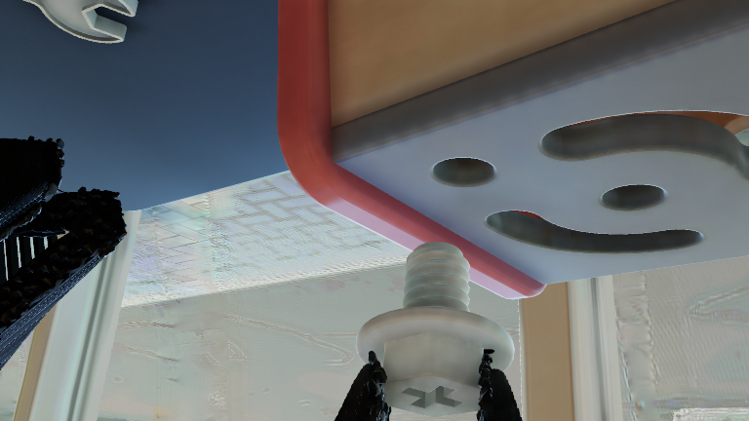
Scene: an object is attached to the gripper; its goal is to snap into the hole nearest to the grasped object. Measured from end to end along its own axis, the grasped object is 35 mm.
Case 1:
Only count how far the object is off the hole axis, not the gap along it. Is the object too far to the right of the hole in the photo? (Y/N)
N
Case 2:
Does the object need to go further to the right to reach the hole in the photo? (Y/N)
Y
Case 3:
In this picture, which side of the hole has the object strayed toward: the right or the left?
It has strayed toward the left.
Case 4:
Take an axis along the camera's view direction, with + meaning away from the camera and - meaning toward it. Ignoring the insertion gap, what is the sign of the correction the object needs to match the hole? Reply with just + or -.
+
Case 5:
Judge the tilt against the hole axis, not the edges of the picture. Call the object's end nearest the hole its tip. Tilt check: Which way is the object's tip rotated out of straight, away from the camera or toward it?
The tip is rotated 15° away from the camera.
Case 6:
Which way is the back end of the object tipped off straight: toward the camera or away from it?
The back end is tipped toward the camera.
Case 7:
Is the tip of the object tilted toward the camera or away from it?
away
